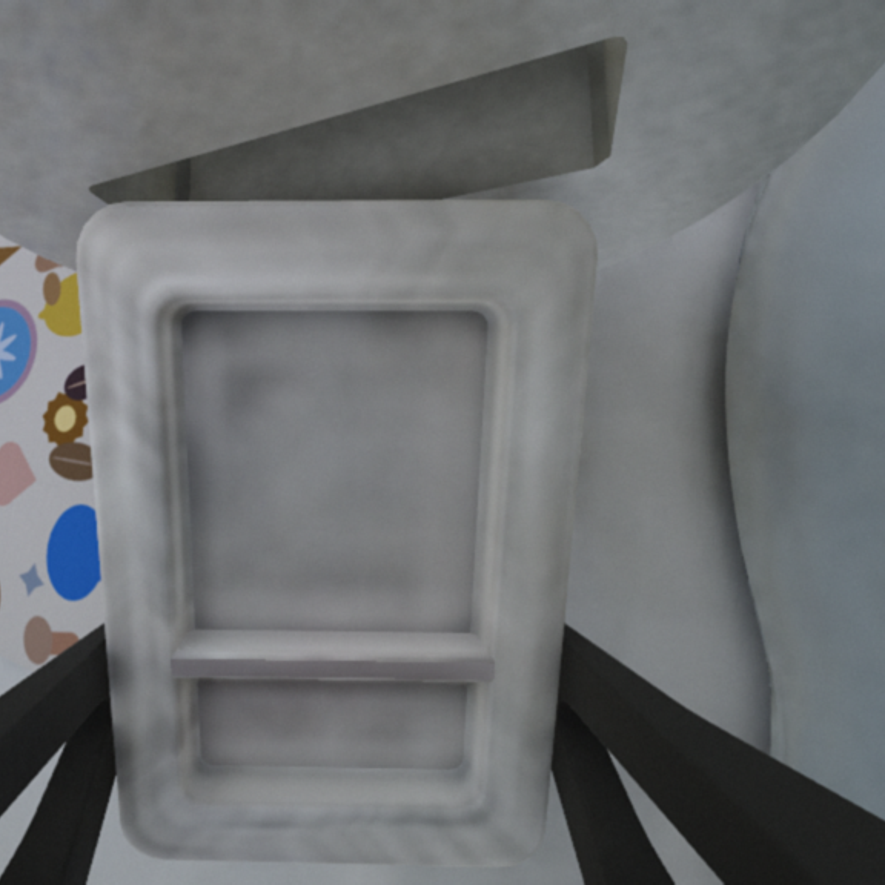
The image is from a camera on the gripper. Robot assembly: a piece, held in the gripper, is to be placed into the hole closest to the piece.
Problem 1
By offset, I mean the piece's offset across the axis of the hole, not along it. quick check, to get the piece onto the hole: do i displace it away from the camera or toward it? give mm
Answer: toward the camera, 3 mm

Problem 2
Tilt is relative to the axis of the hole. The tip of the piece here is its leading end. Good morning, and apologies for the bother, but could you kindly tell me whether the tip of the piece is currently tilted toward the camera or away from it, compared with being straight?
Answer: Toward

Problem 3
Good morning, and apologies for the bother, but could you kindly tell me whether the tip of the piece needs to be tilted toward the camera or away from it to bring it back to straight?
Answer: Away

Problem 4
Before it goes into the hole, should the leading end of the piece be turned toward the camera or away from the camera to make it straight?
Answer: away
